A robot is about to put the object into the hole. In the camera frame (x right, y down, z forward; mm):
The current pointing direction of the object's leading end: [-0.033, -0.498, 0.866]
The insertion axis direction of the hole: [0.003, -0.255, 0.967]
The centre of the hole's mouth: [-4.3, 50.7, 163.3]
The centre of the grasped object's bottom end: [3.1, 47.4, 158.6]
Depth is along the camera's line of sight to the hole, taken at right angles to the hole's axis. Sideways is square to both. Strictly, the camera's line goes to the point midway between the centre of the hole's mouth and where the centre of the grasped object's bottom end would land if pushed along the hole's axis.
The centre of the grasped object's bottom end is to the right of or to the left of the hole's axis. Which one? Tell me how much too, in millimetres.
Right, 7.3 mm
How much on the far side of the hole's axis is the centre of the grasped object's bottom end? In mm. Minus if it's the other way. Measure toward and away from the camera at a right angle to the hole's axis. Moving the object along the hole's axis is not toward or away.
-4.5
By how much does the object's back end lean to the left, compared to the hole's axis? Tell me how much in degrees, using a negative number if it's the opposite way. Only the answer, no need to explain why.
-2
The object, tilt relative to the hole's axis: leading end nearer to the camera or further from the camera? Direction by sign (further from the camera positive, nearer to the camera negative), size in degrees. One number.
-15
